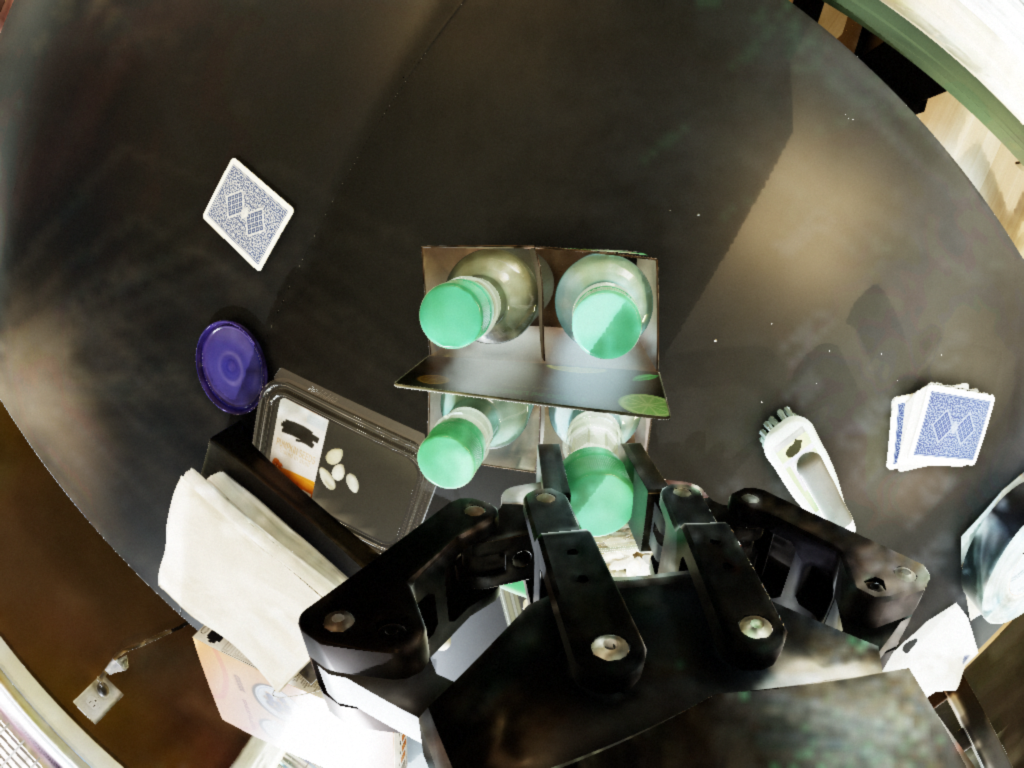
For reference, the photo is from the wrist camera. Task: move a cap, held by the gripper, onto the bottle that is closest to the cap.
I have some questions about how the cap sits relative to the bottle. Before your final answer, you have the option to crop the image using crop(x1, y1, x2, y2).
crop(540, 390, 690, 540)
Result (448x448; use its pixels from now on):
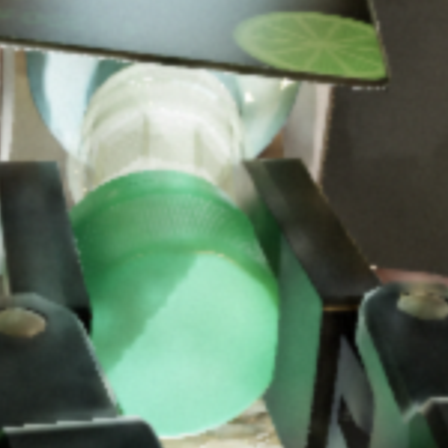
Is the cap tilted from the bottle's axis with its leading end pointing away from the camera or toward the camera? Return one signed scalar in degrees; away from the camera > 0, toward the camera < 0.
+0.9
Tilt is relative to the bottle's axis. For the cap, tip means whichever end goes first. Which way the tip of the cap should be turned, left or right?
It should be turned to the right.
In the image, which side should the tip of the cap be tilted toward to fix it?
Right
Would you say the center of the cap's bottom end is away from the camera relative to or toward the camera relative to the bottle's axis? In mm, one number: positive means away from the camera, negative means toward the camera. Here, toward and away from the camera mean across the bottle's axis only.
-3
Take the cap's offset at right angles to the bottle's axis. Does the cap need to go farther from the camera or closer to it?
Farther from the camera, by 3 mm.
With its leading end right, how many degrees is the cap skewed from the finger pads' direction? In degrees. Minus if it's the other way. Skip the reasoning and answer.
+1.0
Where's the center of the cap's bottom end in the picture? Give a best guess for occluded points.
(152, 264)
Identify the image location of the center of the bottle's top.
(158, 227)
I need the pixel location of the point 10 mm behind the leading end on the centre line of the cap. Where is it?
(164, 303)
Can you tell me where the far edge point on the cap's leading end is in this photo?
(147, 355)
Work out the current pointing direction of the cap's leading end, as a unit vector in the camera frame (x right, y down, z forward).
[0.01, -0.26, 0.97]
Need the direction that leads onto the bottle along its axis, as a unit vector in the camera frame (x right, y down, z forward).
[0.17, -0.27, 0.95]
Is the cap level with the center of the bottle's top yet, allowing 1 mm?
No
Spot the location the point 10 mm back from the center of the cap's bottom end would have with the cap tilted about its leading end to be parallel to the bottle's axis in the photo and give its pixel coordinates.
(149, 305)
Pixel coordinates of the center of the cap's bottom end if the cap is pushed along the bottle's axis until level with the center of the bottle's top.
(154, 204)
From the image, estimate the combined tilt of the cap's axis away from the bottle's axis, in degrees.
9.1°
